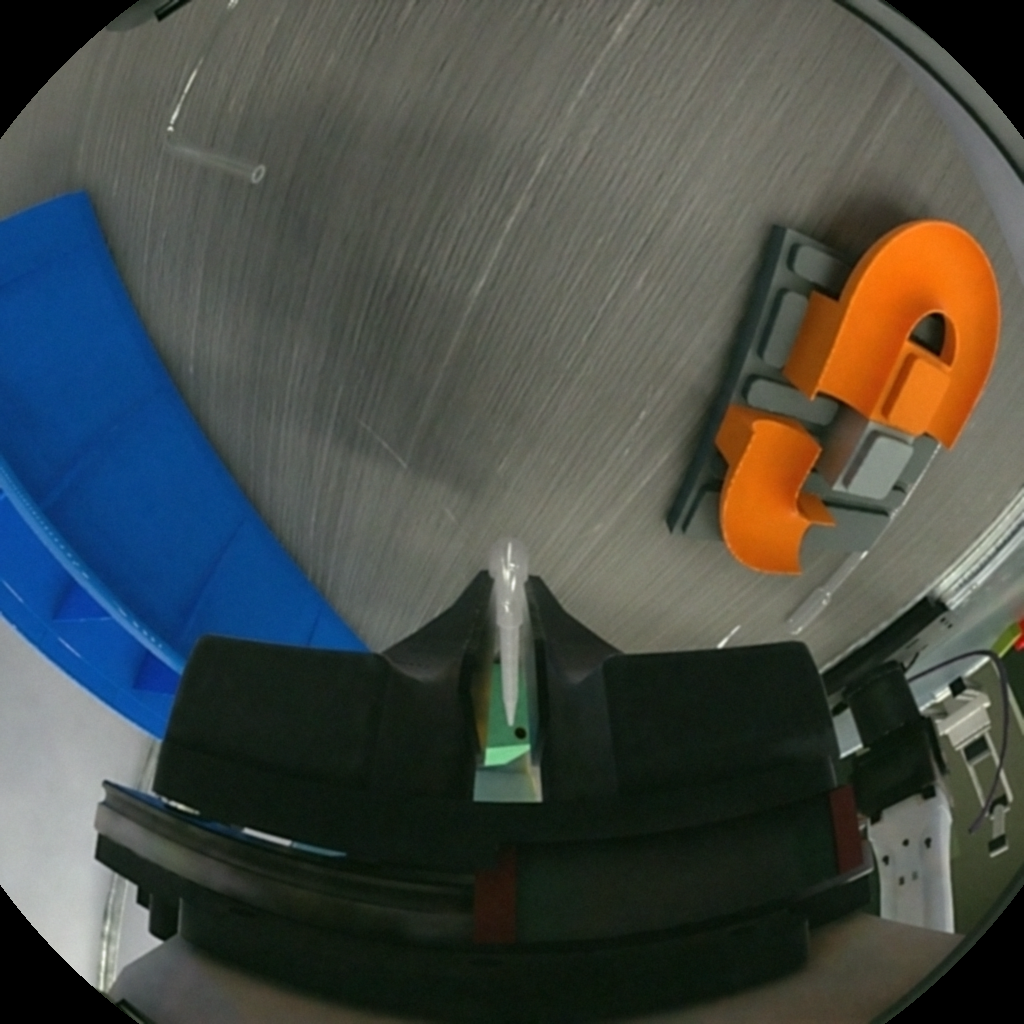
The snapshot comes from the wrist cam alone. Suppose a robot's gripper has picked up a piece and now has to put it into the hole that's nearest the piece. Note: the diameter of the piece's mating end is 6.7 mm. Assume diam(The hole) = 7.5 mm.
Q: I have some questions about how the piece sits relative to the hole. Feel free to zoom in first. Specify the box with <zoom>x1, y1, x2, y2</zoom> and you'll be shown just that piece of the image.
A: <zoom>470, 680, 570, 780</zoom>
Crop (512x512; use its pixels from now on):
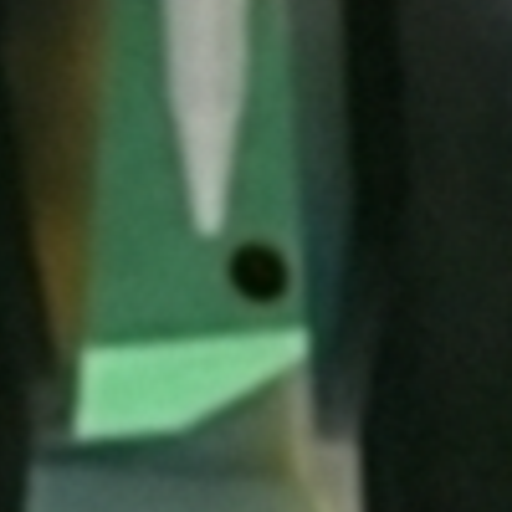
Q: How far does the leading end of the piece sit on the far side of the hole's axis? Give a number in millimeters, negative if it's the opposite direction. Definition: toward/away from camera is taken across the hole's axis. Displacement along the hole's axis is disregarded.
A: -2.8
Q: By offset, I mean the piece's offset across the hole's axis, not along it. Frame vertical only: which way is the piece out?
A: Toward the top
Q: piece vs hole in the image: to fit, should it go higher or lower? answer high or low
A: low
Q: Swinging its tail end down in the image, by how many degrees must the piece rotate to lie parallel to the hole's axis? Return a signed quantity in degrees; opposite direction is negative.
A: +15
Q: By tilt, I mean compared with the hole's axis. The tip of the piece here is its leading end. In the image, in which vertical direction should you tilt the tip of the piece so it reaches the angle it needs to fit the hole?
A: Up
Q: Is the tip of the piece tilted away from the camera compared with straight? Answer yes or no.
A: yes
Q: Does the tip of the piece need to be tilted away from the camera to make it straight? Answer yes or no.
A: no
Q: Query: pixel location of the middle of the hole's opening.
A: (259, 272)
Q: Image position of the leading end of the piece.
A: (208, 223)
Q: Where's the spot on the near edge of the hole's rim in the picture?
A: (236, 289)
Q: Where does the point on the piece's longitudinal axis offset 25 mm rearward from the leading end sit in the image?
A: (207, 146)
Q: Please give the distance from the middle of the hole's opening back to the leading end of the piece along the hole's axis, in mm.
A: 2.4
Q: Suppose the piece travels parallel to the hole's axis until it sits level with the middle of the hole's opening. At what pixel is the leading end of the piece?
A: (199, 229)
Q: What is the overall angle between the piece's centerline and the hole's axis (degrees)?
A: 24
